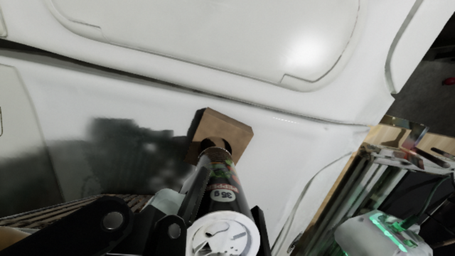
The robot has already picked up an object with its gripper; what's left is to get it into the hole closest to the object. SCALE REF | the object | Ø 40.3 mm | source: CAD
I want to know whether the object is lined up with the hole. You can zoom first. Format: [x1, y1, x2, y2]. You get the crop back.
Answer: [130, 46, 340, 256]
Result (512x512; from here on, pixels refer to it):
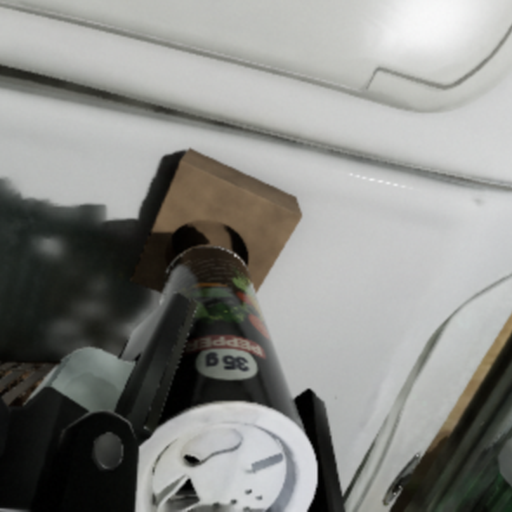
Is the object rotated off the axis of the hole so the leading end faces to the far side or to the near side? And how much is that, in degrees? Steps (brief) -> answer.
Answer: Leading end at (207, 285)
50 mm back along its center line: (212, 355)
If it were straight, that would be at (190, 377)
The difference has a component of 22.4 px to the near side
At about 2.31 px/mm, that's 22.4 / 2.31 = 9.7 mm
Its rear end leans asin(9.7 / 50) = 11° that way, so its leading end points to the far side
Answer: Far side, 11°
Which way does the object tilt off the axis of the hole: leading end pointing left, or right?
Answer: Left
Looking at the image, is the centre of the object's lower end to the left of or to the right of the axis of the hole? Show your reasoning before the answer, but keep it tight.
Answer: Leading end at (207, 285), hole at (206, 257)
Gap along the axis ≈ 24.6 mm
Pushed straight in, it lands at (213, 257)
Its miss has a component of 6.2 px right
Scale that way ≈ 1.88 px/mm
Offset = 6.2 / 1.88 = 3.3 mm
Answer: Right
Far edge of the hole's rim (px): (199, 291)
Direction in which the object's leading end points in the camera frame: [-0.12, -0.20, 0.97]
